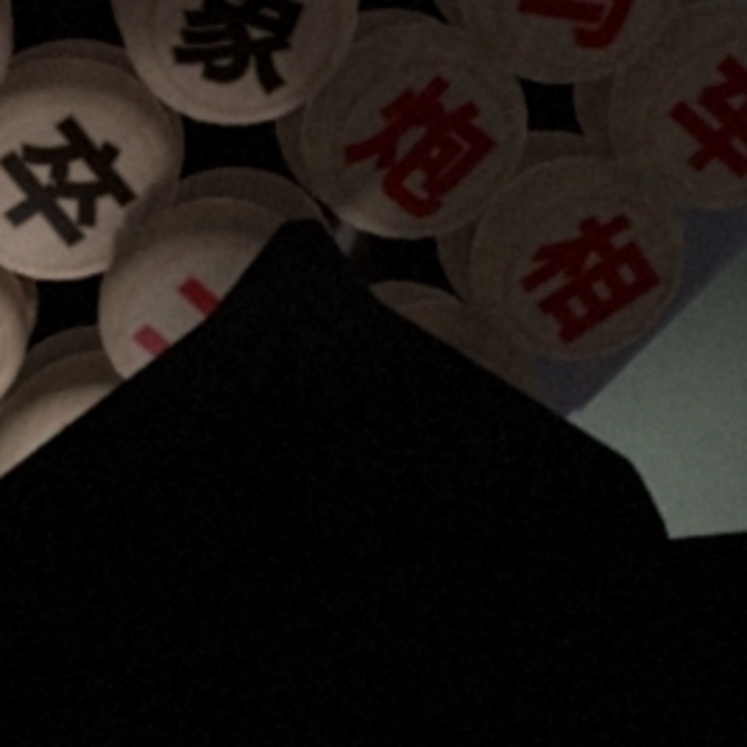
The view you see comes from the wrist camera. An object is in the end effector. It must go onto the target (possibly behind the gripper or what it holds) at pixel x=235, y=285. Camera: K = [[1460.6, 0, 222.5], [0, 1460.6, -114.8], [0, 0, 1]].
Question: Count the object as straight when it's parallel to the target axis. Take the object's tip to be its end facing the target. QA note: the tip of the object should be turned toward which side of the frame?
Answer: Left
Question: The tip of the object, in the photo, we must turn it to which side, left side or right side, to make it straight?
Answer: left
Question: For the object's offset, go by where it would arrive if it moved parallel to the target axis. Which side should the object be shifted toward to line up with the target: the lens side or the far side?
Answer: the far side
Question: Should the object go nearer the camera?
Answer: No
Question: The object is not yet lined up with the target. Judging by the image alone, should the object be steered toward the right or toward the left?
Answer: Toward the right
